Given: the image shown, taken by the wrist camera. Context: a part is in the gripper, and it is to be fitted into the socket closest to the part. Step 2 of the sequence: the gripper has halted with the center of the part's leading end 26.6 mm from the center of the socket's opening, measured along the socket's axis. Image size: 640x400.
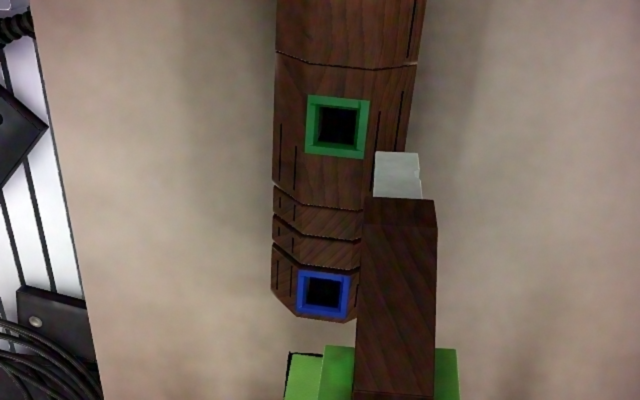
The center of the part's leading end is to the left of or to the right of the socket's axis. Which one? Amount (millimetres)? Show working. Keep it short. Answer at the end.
Leading end at [395, 165], socket at [336, 127]
Gap along the axis ≈ 26.6 mm
Pushed straight in, it lands at [395, 135]
Its miss has a component of 60.1 px to the right
Scale that way ≈ 2.93 px/mm
Offset = 60.1 / 2.93 = 20.5 mm
Answer: right, 20.5 mm

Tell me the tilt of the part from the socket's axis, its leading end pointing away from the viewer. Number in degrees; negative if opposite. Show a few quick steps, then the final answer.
If it were straight, the part would be seen about 22° from end-on
It's seen about 27° from end-on
Its back end leans 27 - 22 = 5° away from the viewer, so its leading end points toward the viewer
Answer: -5

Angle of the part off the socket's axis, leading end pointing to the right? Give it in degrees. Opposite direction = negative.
-2
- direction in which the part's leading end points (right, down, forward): [0.11, -0.51, 0.85]
